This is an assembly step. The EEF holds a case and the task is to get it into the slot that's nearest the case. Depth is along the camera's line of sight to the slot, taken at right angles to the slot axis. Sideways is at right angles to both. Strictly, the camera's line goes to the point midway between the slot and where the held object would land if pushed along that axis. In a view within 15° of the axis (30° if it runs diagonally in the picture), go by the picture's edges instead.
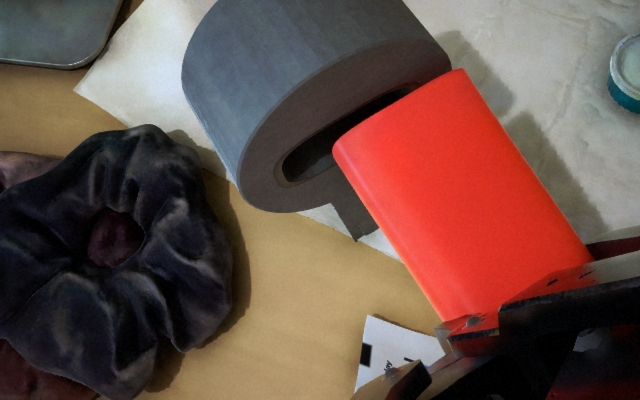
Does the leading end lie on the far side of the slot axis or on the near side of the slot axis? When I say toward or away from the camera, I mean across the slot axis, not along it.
Near side
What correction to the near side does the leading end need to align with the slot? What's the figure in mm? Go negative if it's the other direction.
-2
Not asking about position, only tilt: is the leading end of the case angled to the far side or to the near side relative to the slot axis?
Near side
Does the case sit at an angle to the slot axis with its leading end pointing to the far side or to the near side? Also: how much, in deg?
6.0° to the near side
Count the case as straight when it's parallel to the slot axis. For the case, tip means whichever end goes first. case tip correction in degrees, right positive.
-2.3
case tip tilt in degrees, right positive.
2.3
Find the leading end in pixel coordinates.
x=398, y=113
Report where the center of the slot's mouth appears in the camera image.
x=349, y=135
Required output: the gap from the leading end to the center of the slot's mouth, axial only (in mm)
5
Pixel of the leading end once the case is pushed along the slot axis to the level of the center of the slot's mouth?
x=389, y=101
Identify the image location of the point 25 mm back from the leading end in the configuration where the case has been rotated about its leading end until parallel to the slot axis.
x=449, y=182
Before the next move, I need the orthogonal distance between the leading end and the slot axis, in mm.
15
